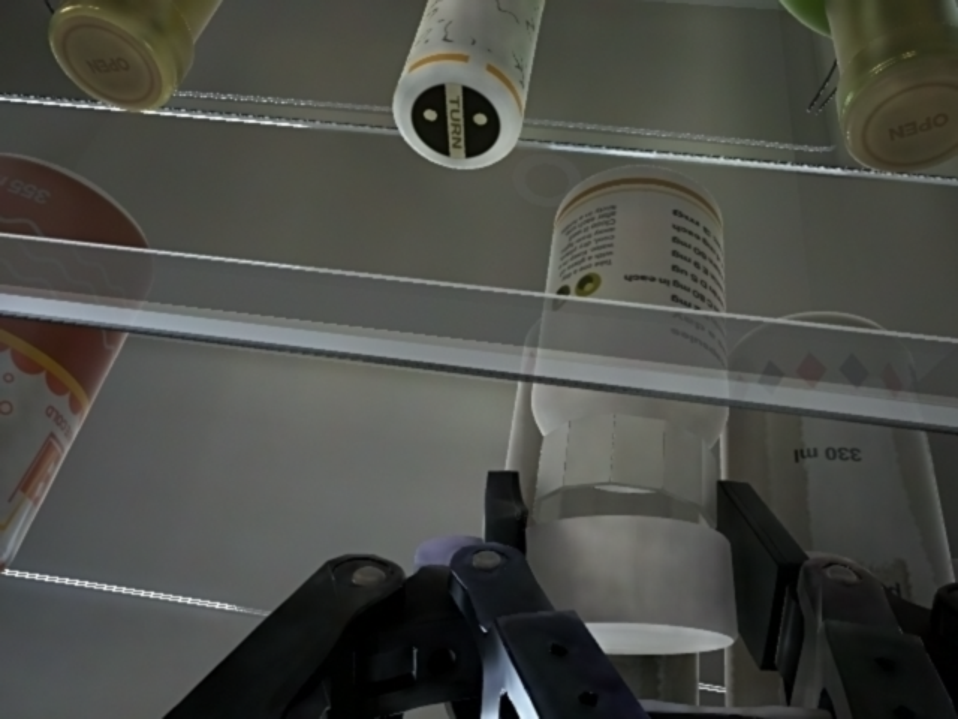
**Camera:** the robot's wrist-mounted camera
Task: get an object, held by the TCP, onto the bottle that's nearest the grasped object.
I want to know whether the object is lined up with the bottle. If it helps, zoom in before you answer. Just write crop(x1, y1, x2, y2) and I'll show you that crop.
crop(430, 350, 790, 710)
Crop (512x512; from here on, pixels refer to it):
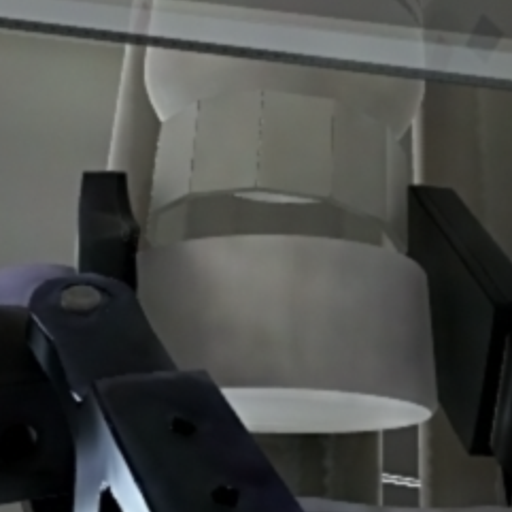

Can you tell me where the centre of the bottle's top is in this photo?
(272, 245)

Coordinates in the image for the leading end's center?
(267, 277)

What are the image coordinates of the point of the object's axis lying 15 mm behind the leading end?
(271, 385)

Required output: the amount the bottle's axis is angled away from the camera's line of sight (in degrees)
68°

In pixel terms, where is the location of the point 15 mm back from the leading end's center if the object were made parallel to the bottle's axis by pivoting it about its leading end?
(260, 382)

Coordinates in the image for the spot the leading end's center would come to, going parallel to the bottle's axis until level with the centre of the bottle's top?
(269, 245)

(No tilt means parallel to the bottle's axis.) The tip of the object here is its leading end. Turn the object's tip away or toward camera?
away

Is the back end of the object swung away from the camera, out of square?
Yes

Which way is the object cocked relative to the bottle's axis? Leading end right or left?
left

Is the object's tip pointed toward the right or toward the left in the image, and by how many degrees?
Toward the left, 6°

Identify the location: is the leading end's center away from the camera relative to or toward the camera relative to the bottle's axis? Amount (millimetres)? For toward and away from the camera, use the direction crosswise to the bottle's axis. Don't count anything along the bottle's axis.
toward, 0.1 mm
